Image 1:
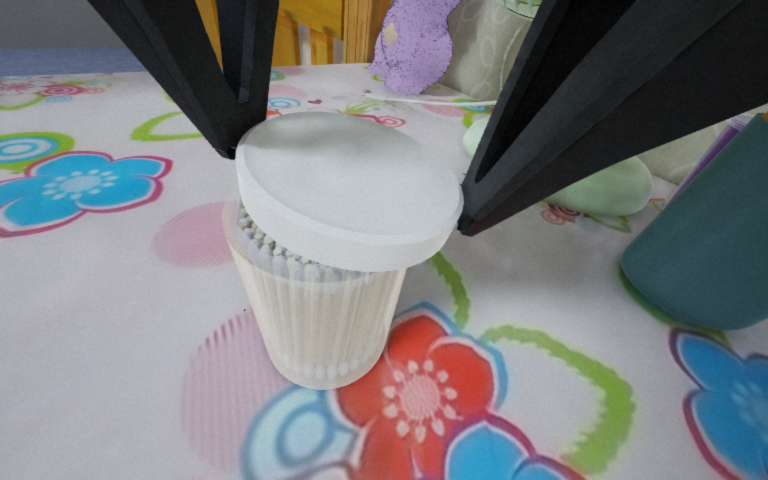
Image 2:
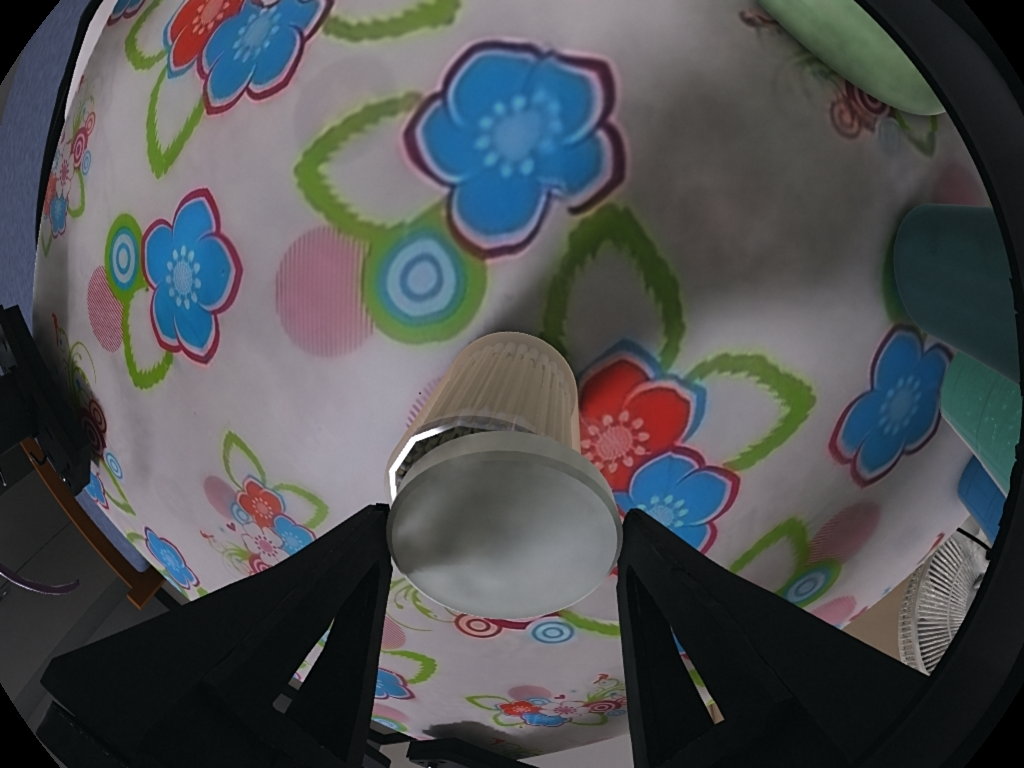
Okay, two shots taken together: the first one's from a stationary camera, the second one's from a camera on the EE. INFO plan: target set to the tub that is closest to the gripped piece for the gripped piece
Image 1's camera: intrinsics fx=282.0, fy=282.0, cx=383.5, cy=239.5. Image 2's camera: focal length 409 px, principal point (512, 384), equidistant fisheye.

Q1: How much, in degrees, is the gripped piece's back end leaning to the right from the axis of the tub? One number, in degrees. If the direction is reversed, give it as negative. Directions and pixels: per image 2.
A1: +6
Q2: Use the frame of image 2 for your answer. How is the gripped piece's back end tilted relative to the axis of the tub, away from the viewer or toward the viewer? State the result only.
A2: Toward
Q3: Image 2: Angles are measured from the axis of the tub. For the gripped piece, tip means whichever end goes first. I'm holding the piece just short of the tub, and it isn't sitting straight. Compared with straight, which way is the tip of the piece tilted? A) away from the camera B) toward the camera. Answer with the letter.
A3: A
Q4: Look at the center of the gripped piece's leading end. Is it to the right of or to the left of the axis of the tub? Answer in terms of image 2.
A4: Right
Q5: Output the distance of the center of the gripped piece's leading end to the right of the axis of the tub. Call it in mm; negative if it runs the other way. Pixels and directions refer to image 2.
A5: +7
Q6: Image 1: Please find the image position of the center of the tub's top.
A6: (327, 203)
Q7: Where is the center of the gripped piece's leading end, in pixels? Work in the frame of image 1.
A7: (354, 190)
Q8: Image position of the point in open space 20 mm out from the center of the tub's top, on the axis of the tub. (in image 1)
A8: (327, 136)
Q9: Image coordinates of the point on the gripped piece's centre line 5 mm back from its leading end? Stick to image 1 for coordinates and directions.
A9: (357, 174)
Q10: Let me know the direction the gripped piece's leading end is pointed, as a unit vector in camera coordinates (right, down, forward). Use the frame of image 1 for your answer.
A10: [-0.25, 0.69, 0.68]
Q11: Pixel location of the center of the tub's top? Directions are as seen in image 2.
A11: (480, 506)
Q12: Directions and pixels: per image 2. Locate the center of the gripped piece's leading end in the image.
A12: (505, 528)
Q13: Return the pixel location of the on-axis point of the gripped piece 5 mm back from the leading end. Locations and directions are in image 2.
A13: (505, 542)
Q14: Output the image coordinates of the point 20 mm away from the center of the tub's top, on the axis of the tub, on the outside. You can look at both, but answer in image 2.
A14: (464, 562)
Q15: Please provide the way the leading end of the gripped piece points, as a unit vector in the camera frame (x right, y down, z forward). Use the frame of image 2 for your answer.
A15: [0.00, -0.37, 0.93]
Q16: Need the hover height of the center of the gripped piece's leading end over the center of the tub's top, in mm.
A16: 7
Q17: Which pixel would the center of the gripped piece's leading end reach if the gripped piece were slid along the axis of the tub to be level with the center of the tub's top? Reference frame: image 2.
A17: (508, 510)
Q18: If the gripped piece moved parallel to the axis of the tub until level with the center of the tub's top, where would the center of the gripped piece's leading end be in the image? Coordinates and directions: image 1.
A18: (352, 210)
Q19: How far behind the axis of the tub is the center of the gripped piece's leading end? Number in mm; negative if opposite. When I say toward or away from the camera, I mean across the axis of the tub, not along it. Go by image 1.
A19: -2
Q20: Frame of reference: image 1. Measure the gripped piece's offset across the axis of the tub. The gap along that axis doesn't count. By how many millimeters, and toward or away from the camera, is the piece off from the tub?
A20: 2 mm toward the camera.
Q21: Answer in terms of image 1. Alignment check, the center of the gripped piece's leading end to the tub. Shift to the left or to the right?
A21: Left
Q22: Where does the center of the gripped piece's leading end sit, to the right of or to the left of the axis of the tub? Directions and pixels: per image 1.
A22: Right
